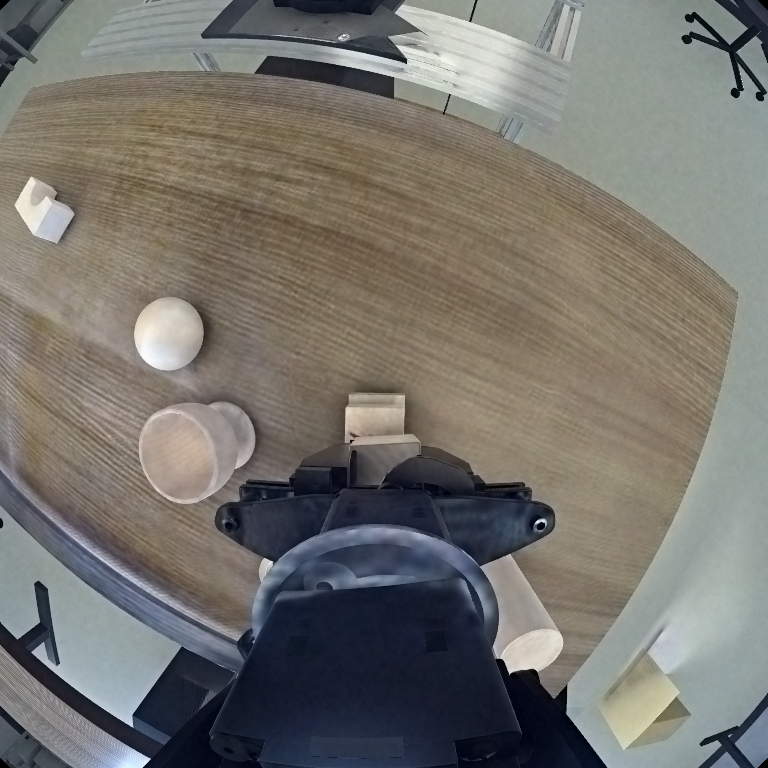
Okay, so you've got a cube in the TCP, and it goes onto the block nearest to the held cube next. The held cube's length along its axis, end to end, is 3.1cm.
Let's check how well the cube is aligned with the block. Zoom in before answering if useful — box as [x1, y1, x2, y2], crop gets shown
[230, 370, 470, 610]
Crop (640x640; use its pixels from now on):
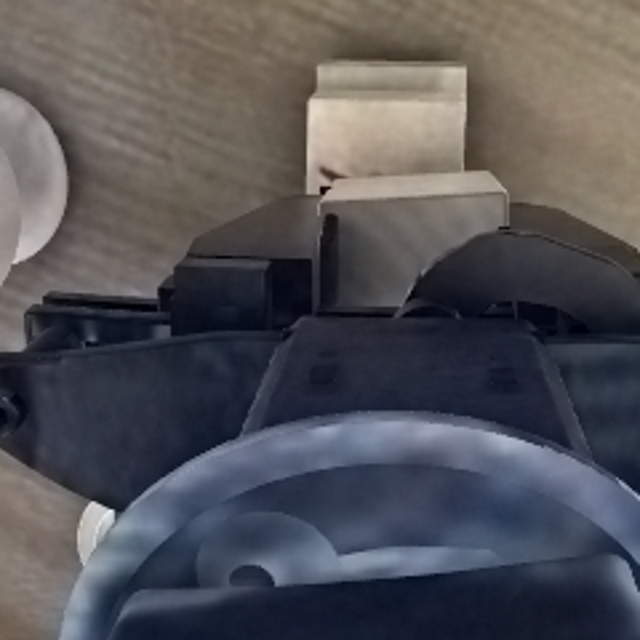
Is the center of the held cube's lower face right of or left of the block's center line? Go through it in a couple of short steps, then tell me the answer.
Leading end at [412, 254], block at [382, 258]
Gap along the axis ≈ 3.5 mm
Pushed straight on, it lands at [412, 249]
Its miss has a component of 29.1 px right
Scale that way ≈ 5.41 px/mm
Offset = 29.1 / 5.41 = 5.4 mm
Answer: Right
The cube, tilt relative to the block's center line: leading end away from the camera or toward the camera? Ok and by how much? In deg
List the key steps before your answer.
If it were straight, the cube would be seen about 16° from end-on
It's seen about 11° from end-on
Its back end leans 16 - 11 = 5° toward the camera, so its leading end points away from the camera
Answer: Away, 5°
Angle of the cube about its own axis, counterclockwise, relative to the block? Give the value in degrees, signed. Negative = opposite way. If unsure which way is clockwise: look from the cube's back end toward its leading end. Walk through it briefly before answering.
Across its leading end, its midline runs from [333, 255] to [491, 252]
Matched to the block, that would run from [333, 251] to [491, 256]
So it's rolled about 3° counterclockwise
Answer: 3
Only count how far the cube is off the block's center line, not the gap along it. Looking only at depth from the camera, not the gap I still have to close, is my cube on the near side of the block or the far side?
It's on the near side.
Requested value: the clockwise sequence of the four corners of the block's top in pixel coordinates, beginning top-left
[306, 95], [468, 101], [453, 408], [302, 401]
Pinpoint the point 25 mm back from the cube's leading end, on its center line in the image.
[410, 283]
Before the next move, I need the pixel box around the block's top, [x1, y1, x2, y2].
[302, 95, 468, 408]
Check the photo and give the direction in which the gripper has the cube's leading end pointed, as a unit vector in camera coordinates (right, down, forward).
[0.01, 0.04, 1.00]
